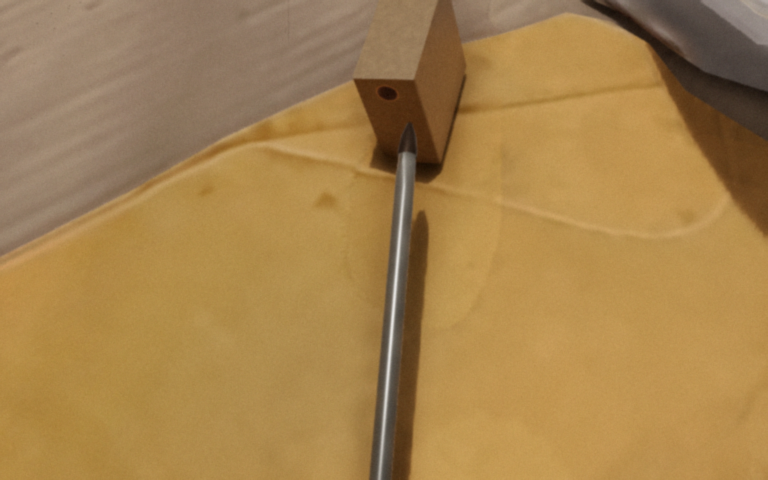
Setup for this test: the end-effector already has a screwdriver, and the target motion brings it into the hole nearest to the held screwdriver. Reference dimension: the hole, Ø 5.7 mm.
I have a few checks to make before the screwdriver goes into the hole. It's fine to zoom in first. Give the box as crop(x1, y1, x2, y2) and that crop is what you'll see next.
crop(360, 70, 500, 210)
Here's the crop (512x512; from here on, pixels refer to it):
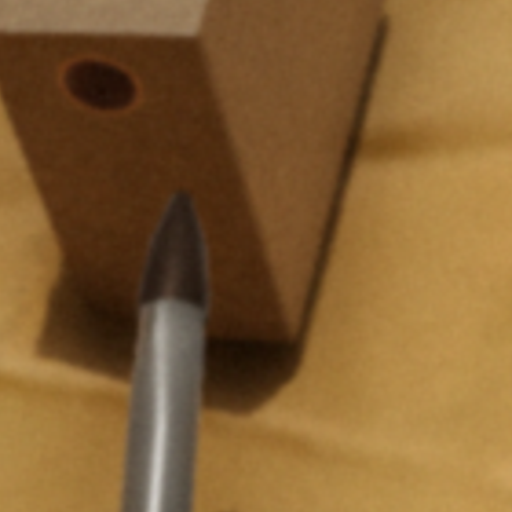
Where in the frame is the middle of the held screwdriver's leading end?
(182, 195)
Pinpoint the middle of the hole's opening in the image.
(100, 85)
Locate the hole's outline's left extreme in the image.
(63, 74)
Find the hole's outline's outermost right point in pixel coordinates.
(137, 97)
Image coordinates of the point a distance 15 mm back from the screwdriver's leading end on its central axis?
(167, 378)
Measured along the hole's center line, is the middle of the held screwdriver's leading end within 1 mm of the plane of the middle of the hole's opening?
No
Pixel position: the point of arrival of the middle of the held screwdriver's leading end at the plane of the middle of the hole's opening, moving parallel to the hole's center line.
(212, 94)
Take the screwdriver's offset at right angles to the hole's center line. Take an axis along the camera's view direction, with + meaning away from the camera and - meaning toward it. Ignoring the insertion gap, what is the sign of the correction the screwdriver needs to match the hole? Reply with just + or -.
+
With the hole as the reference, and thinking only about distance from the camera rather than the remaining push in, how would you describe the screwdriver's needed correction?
Further from the camera
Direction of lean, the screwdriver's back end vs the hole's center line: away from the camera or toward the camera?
Away
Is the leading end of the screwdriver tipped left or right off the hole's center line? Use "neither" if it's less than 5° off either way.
Left
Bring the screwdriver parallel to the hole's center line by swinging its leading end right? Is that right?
Yes
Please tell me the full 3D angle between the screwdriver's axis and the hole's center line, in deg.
11°
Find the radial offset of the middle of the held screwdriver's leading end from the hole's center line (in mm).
8.6 mm
